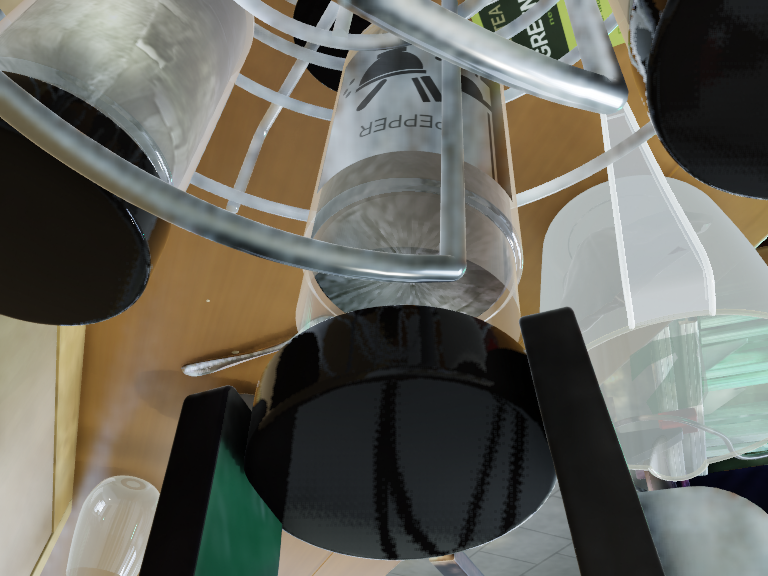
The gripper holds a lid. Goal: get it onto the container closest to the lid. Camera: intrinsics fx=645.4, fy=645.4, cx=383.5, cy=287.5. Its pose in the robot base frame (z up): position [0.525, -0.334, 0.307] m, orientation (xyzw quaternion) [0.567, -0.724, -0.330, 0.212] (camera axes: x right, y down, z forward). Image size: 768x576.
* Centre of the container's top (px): [410, 273]
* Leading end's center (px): [399, 412]
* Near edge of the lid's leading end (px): [403, 303]
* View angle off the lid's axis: 49.9°
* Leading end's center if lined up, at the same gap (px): [402, 420]
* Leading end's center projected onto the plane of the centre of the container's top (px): [408, 265]
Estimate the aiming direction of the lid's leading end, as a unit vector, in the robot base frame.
[-0.10, 0.11, -0.99]
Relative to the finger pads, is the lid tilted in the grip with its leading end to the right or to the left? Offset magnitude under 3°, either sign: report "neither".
neither
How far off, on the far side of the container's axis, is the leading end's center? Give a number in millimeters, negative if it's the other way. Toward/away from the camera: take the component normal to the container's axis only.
-2
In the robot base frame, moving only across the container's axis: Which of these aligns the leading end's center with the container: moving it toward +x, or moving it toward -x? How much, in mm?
-x, 2 mm
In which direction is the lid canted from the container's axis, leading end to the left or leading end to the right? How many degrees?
Left, 4.8°
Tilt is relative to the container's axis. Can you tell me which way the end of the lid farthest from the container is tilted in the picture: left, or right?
Right
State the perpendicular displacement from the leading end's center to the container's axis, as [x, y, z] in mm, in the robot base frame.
[-2.1, 0.1, 0.0]
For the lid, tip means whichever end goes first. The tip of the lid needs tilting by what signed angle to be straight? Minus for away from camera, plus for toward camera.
+7.2°
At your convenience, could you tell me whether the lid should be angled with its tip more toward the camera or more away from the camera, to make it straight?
Toward
